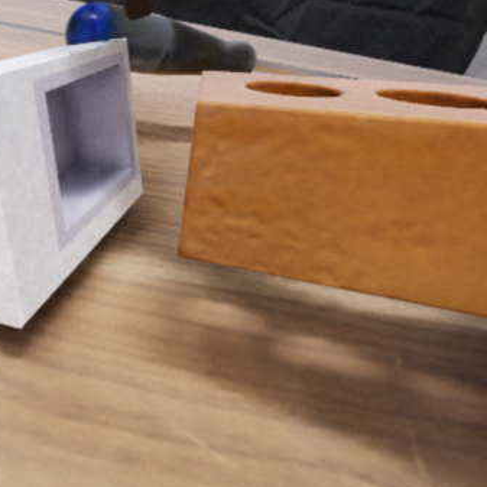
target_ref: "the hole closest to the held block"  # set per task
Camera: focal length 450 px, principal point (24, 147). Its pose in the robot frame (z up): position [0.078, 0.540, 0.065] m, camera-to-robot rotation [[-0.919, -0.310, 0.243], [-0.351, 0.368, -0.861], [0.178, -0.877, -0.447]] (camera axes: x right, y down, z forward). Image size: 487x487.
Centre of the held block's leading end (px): (191, 151)
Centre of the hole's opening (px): (95, 138)
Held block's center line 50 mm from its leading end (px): (417, 178)
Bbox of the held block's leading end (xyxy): [176, 70, 202, 257]
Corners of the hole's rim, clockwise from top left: (44, 92), (119, 63), (131, 170), (66, 231)
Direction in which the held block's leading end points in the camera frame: [-0.93, -0.12, 0.35]
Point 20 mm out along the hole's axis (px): (158, 137)
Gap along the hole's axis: 30.0 mm
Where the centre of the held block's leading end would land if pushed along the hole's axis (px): (91, 150)

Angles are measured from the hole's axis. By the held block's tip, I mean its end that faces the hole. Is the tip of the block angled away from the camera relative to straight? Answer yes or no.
no

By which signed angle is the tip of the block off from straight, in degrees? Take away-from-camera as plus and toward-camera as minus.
-13°

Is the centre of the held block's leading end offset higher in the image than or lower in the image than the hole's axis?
Lower

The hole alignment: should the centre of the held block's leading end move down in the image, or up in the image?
Up

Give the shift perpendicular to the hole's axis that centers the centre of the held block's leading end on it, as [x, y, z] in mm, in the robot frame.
[0.2, -4.3, 2.6]

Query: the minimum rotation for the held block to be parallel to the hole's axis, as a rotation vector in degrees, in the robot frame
[-2, 11, -10]

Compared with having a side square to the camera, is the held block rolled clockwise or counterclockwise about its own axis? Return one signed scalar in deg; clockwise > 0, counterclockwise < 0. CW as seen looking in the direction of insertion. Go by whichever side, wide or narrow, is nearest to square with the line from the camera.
-17

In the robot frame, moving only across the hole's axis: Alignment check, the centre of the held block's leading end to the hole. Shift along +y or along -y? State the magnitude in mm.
-y, 4.3 mm

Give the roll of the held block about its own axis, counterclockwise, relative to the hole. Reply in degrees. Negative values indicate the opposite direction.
-1

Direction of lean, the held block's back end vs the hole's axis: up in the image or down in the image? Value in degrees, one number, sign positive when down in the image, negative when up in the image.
7

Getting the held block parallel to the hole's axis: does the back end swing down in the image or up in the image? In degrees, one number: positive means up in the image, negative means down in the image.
7

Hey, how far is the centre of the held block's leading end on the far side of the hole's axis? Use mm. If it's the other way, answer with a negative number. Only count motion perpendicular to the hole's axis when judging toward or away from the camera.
-3.2

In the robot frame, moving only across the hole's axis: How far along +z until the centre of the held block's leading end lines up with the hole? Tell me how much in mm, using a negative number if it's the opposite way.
2.6
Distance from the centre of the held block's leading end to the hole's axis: 5.0 mm
